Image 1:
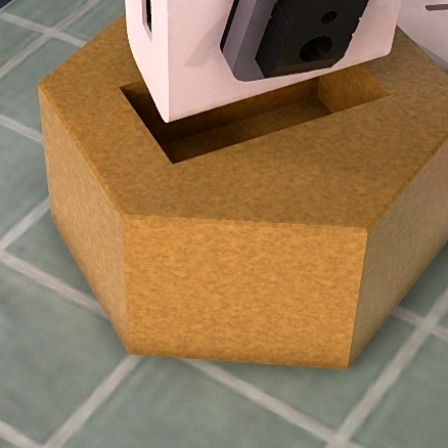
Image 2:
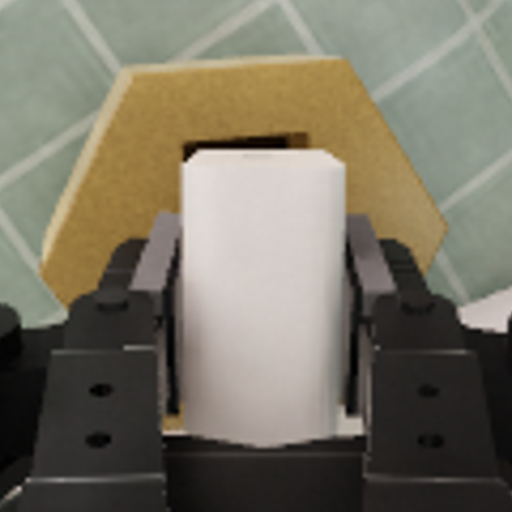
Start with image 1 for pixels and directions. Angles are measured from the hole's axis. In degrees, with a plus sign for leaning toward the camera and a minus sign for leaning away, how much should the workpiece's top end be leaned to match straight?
-13°
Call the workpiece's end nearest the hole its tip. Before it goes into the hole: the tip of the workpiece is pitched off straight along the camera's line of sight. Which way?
Away from the lens
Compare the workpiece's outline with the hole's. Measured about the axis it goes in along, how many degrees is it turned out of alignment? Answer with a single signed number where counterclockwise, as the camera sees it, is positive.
-4 degrees
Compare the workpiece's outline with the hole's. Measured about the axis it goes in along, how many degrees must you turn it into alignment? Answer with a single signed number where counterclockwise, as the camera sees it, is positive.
+4 degrees
